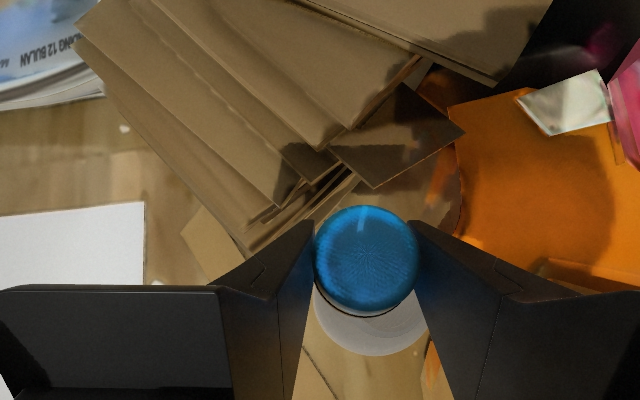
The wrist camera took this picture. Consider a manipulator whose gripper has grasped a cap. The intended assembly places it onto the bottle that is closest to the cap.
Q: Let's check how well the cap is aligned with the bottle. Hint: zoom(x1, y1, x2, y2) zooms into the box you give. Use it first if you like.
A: zoom(240, 140, 460, 360)
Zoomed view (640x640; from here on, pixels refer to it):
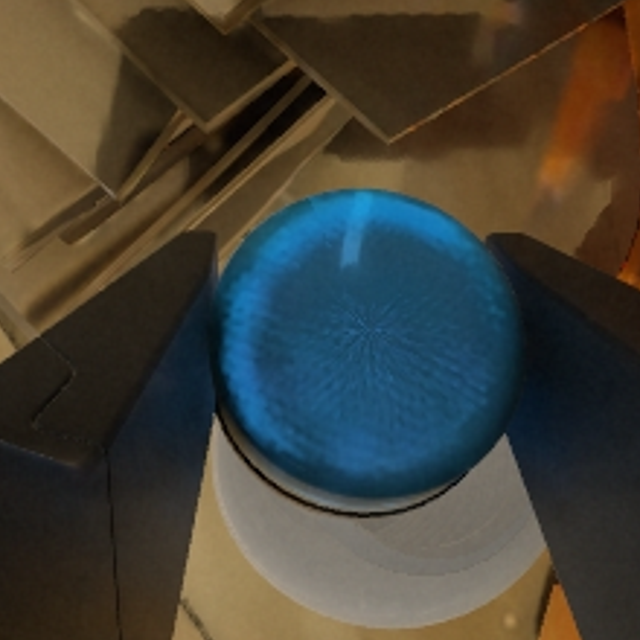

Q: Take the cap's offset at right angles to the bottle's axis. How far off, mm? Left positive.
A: 11 mm

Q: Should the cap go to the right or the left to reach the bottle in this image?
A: The right

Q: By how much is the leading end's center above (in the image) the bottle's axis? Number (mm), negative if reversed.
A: 9

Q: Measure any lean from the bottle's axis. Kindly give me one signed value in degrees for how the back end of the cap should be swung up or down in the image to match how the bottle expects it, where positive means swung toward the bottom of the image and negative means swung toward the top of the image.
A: +12.1°

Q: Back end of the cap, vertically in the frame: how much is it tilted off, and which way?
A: 12.1°, up
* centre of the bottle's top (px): (432, 448)
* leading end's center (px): (351, 369)
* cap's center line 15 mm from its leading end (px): (368, 332)
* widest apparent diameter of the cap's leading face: 295 px
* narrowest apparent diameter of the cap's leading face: 277 px
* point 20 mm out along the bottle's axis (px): (467, 459)
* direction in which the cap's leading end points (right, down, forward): [0.00, 0.42, 0.91]

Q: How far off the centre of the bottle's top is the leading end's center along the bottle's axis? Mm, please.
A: Can't tell exactly when looking along the axis: roughly 6 to 20 mm. A look from the side would help.
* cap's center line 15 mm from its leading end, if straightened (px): (367, 365)
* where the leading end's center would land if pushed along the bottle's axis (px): (339, 371)
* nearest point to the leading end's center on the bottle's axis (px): (457, 456)
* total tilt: 12.2 deg
